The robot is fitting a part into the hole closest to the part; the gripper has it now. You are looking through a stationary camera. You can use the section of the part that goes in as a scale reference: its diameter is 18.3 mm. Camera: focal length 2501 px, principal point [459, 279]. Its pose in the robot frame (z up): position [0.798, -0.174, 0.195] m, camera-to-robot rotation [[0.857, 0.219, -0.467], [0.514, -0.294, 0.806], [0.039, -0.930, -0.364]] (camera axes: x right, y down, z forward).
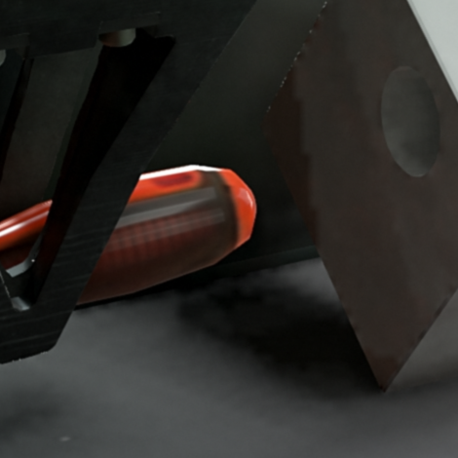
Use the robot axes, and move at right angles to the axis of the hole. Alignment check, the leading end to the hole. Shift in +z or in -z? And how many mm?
+z, 9.8 mm
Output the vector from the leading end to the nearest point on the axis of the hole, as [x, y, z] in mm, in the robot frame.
[-0.5, 0.2, 9.8]
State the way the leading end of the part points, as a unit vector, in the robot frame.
[0.45, 0.89, 0.10]
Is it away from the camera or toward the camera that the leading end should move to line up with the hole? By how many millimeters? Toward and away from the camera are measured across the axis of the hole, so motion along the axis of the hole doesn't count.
Toward, 3.1 mm
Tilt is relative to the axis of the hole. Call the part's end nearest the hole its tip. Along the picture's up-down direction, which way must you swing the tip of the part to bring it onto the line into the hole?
Downward
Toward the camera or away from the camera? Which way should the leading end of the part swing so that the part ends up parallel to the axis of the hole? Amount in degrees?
Away, 3°
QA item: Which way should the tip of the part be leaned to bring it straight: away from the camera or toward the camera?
The tip should be leaned 3° away from the camera.
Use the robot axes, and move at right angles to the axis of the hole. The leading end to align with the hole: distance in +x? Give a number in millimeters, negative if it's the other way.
-0.5
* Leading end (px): [248, 201]
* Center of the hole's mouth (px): [410, 121]
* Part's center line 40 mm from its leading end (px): [37, 258]
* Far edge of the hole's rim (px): [382, 126]
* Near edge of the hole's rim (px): [439, 116]
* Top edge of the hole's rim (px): [400, 66]
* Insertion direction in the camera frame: [0.84, -0.17, 0.52]
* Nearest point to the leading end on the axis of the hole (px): [247, 147]
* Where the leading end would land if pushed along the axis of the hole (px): [410, 173]
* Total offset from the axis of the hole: 9.8 mm
